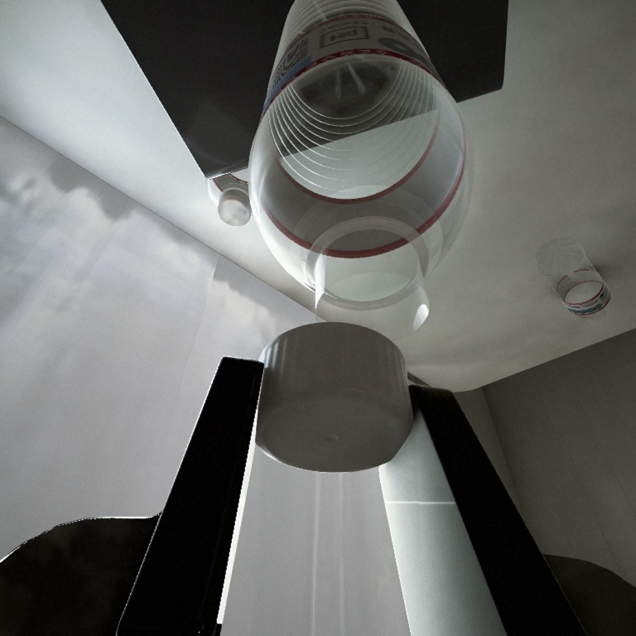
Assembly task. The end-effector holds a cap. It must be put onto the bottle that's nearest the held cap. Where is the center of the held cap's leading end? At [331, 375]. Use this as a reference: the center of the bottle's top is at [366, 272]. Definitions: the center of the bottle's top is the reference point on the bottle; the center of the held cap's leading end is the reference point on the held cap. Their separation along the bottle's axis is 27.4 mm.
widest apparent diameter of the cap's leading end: 148 px
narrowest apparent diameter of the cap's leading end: 93 px
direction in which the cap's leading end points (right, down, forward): [0.03, -0.68, 0.73]
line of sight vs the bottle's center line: 43°
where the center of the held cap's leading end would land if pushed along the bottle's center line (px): [329, 274]
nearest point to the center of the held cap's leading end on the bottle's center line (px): [378, 373]
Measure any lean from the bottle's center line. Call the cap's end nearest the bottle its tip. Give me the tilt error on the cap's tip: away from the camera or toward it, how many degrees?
Away from the camera, 7°
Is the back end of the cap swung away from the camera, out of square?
No
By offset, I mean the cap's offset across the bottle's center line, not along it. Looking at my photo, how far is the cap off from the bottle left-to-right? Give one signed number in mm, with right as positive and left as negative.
-8.7 mm
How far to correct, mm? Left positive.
-8.7 mm
